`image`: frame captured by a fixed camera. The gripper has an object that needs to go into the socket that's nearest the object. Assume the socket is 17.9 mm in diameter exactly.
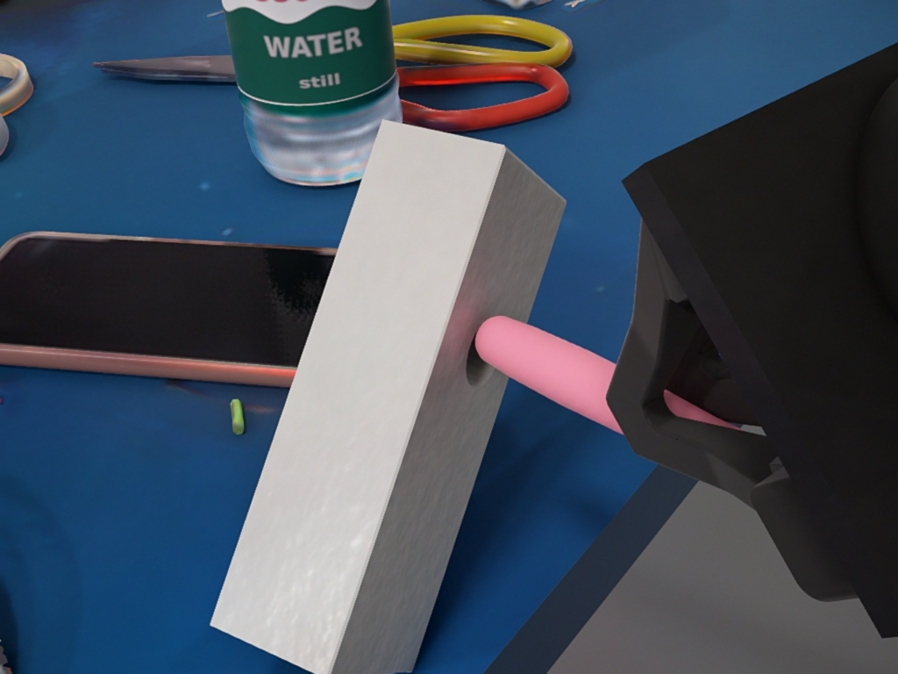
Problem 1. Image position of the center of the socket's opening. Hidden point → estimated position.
[484, 353]

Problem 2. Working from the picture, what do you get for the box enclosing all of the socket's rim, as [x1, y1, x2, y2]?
[465, 317, 502, 388]

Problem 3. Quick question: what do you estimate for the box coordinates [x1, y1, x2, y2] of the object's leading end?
[473, 313, 511, 360]

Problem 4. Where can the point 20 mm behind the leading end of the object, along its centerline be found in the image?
[546, 364]

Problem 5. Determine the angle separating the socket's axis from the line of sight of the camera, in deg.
65

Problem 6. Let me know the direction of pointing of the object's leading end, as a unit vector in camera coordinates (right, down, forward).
[-0.60, -0.30, 0.74]

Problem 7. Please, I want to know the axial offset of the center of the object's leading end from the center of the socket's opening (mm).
4.0

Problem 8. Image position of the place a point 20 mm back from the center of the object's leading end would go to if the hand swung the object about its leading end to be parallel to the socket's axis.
[566, 359]

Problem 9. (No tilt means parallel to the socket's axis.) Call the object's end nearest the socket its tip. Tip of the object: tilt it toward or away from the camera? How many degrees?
Toward, 21°

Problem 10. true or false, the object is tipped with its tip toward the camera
false

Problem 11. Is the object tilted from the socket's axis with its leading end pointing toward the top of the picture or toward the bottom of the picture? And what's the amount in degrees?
7 degrees up

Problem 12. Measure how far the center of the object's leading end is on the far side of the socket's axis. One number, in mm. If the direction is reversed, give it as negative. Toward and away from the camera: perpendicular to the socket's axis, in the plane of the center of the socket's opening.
-6.9
